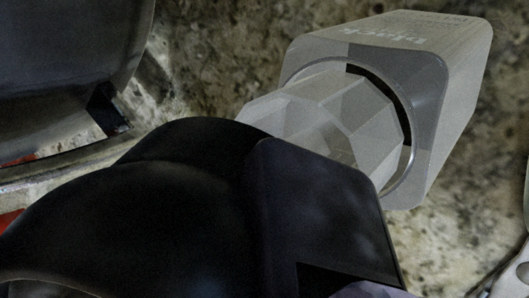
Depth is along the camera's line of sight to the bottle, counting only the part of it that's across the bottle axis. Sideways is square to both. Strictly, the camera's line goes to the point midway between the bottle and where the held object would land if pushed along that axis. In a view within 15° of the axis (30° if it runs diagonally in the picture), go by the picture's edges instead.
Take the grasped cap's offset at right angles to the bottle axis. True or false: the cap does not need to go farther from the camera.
False
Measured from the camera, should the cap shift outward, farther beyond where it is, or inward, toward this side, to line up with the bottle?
Outward
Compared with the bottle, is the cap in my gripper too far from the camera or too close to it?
It's too close to the camera.
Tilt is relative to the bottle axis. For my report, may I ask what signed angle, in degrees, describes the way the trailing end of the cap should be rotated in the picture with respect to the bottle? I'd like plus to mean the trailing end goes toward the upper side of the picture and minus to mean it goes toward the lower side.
+14°
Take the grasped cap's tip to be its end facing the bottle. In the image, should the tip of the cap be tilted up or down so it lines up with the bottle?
down
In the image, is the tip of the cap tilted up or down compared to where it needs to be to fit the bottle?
up
